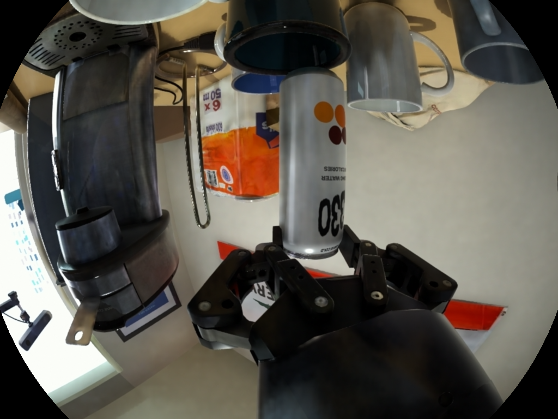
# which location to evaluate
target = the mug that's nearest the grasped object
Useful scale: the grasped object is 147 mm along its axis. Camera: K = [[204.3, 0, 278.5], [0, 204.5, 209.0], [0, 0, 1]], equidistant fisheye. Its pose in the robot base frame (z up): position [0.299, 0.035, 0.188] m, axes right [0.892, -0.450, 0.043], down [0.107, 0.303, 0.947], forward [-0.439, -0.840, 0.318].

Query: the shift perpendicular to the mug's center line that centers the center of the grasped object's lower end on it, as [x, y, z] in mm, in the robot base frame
[-13.9, 17.3, 0.0]
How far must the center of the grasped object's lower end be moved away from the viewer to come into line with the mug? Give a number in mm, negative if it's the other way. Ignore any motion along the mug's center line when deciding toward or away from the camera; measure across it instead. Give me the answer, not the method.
-11.5
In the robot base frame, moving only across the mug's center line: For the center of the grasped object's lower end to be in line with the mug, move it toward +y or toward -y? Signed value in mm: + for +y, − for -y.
+17.3
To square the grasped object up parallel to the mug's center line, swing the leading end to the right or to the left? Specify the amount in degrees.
left, 0.7°
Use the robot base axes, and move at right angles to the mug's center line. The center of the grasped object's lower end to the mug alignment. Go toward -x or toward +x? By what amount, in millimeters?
-x, 13.9 mm
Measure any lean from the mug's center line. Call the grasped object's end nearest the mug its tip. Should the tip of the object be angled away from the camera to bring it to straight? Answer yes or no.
no
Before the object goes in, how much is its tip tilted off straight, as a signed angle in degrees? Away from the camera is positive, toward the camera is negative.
+9.4°
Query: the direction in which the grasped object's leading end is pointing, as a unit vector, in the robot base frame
[-0.04, -0.16, -0.99]
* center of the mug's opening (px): [287, 56]
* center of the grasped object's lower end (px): [311, 79]
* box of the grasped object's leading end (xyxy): [284, 66, 338, 89]
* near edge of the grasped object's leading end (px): [312, 66]
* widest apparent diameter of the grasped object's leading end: 54 px
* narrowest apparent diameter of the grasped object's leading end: 23 px
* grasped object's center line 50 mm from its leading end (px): [313, 133]
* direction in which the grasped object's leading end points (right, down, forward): [-0.01, -0.99, -0.16]
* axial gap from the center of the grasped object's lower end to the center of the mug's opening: 17.7 mm
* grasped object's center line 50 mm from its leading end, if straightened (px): [313, 134]
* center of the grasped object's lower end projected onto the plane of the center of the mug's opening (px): [310, 60]
